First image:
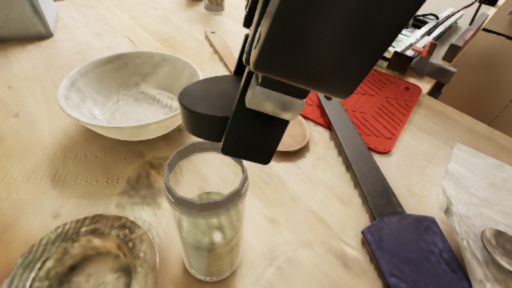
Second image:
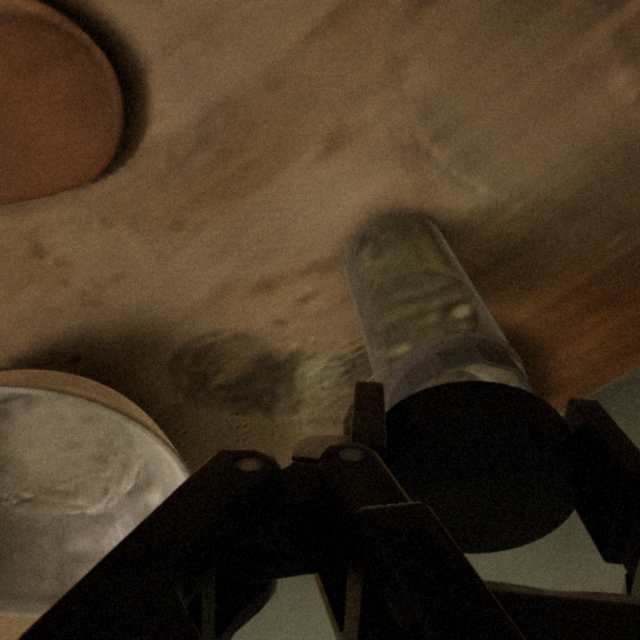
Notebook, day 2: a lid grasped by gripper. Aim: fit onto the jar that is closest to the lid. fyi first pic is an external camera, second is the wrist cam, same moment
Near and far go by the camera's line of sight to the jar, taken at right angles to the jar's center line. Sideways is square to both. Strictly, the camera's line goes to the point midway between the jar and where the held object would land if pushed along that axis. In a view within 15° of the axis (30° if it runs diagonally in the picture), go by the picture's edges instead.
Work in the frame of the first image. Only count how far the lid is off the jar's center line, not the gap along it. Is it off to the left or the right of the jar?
right
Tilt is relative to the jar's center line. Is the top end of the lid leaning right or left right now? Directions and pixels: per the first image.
Left
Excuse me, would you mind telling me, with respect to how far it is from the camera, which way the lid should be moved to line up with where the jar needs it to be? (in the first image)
Nearer the camera
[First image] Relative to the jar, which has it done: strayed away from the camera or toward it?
away
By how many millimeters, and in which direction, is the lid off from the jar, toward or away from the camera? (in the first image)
10 mm away from the camera
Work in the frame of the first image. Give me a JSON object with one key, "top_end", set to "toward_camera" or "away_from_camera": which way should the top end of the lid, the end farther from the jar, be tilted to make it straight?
{"top_end": "toward_camera"}
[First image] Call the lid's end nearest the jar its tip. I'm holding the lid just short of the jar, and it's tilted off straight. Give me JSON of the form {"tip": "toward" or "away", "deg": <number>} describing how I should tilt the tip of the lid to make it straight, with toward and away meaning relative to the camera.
{"tip": "away", "deg": 12.6}
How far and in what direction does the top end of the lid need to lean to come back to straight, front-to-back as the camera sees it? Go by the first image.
12.6° toward the camera
